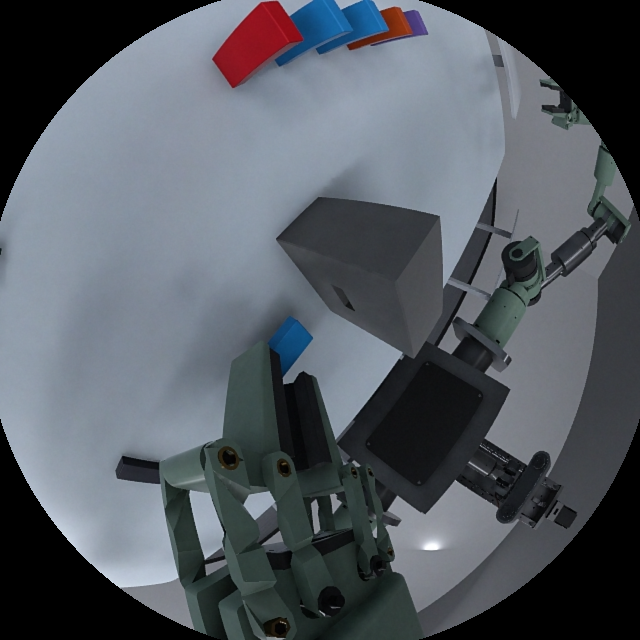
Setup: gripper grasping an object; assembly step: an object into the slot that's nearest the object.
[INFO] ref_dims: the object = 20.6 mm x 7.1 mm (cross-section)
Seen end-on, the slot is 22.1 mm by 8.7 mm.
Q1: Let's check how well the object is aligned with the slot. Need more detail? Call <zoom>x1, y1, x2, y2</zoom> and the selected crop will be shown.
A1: <zoom>270, 250, 380, 360</zoom>
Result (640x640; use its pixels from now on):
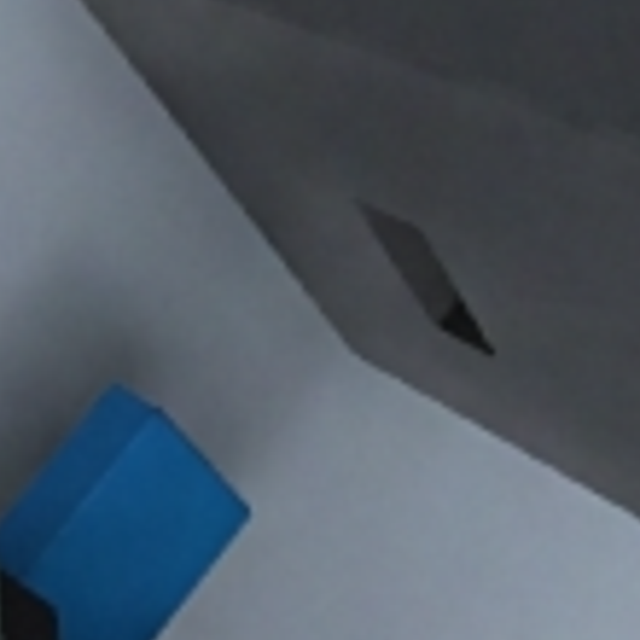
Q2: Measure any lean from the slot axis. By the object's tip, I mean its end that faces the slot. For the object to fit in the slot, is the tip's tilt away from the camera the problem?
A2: Yes
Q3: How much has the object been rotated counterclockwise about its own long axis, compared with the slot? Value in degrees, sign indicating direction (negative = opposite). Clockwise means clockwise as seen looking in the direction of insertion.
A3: -1
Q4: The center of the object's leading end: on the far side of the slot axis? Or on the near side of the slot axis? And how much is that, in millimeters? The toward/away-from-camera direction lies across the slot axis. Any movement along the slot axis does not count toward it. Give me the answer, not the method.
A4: 7 mm to the far side
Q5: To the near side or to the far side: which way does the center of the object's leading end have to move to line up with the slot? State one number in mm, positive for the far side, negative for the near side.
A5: -7
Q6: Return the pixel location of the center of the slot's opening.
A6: [427, 281]
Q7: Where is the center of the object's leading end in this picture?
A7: [187, 448]
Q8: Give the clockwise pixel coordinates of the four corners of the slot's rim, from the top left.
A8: [348, 195], [420, 228], [498, 360], [433, 325]
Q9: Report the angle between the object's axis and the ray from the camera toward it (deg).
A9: 82
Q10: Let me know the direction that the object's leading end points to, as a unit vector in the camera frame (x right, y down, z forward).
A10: [0.60, -0.77, 0.21]
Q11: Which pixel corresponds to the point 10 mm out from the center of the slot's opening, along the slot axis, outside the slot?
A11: [361, 364]
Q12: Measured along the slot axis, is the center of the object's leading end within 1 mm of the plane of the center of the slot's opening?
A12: No
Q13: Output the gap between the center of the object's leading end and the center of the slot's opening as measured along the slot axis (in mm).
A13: 25
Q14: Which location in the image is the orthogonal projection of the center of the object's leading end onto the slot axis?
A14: [256, 496]
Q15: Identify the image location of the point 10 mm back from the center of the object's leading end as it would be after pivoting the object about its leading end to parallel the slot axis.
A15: [121, 531]
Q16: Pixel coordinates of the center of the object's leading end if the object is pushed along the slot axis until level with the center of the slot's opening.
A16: [351, 245]
